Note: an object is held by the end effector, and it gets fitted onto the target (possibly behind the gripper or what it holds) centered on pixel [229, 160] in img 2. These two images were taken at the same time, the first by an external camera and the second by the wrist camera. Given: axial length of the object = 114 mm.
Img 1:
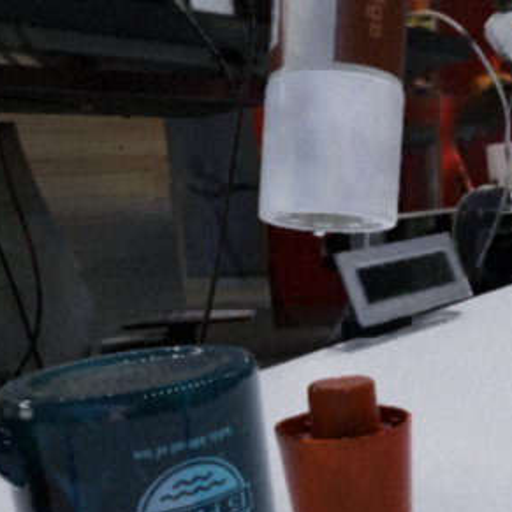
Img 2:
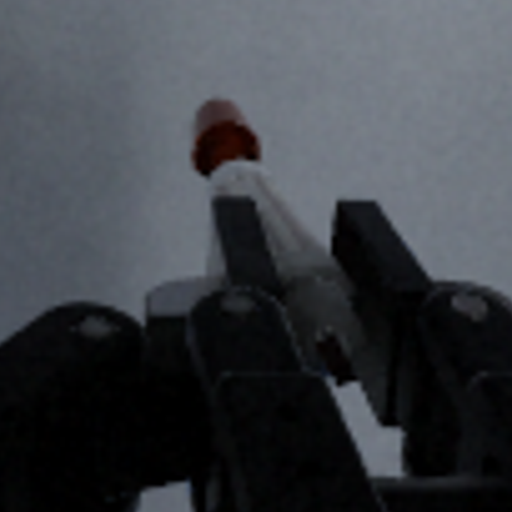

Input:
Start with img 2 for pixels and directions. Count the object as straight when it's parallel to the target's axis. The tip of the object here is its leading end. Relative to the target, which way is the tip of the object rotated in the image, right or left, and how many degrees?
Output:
Left, 3 degrees
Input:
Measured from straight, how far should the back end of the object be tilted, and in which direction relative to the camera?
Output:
13°, away from the camera
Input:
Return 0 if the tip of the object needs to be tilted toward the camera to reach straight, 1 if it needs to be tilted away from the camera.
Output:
0
